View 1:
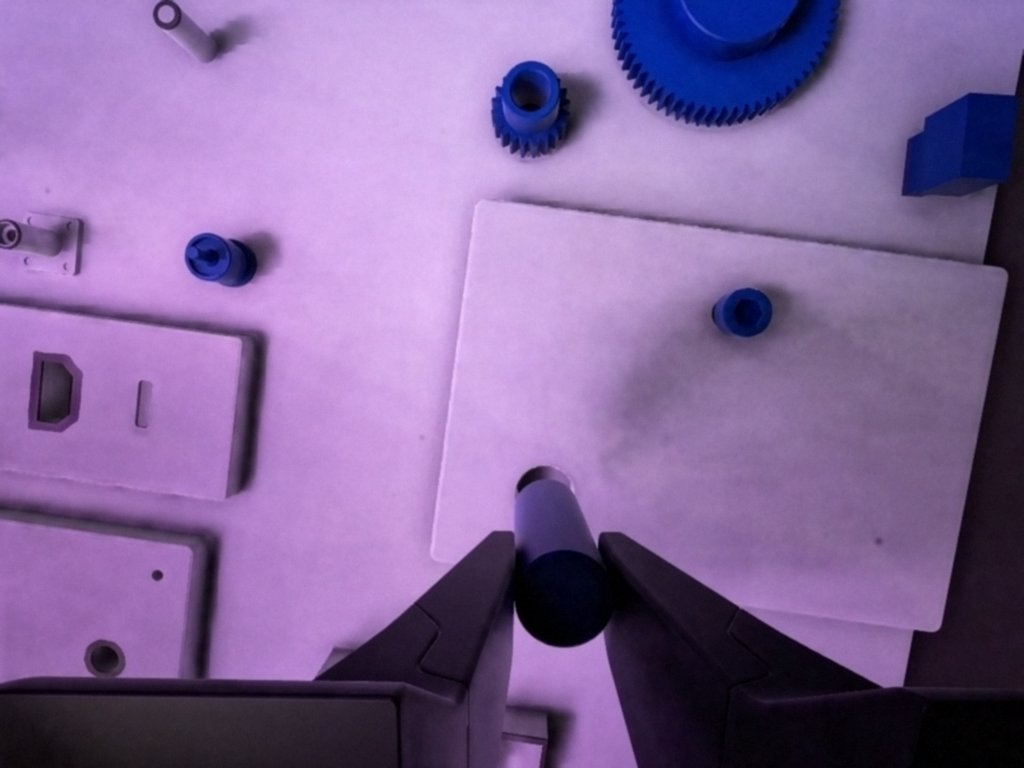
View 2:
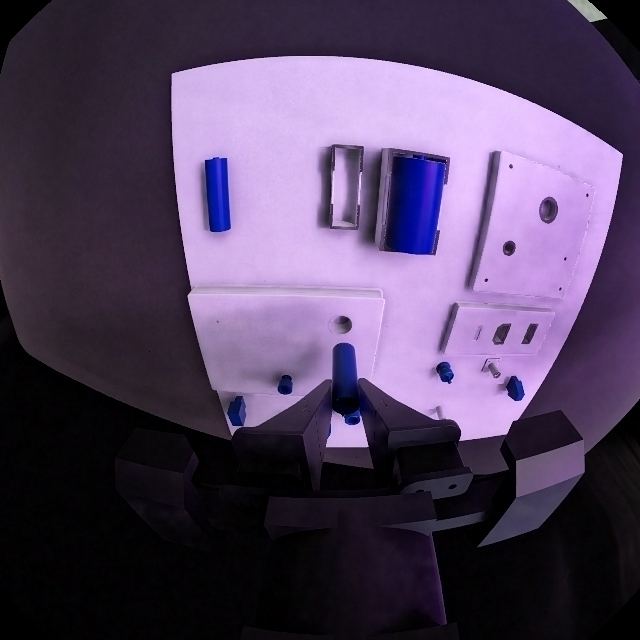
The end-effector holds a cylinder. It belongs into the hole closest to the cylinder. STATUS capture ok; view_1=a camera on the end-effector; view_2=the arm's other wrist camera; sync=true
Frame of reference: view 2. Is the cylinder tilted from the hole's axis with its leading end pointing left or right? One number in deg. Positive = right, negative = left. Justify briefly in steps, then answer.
Leading end at (343,351)
30 mm back along its center line: (345,382)
If it were straight, that would be at (346,382)
The difference has a component of 1.0 px left
At about 1.65 px/mm, that's 1.0 / 1.65 = 0.6 mm
Its back end leans asin(0.6 / 30) = 1° that way, so its leading end points right
So: 1
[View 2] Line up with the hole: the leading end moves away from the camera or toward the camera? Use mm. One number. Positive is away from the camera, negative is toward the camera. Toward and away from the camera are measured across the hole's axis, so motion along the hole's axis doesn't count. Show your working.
View 2: leading end at (343,351), hole at (340,325)
View 1: leading end at (546,510), hole at (544,494)
Let g be the gap along the axis, d the offset away from view 2's camera, and s the offset to the right in view 2
s ≈ 0.5 mm
In view 2 it looks 17.7 mm out along the axis: 0.56 g + 0.83 d = 17.7
In view 1 it looks 3.9 mm out along the axis: 0.25 g - 0.96 d - 0.13 s = 3.9
Solving: g = 27.2 mm, d = 3.0 mm
So: -3.0
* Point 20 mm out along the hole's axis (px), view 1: (547,514)
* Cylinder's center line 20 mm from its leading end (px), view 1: (551,537)
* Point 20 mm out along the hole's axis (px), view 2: (342,341)
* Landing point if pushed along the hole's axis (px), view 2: (341,328)
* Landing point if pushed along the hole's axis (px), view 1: (543,484)
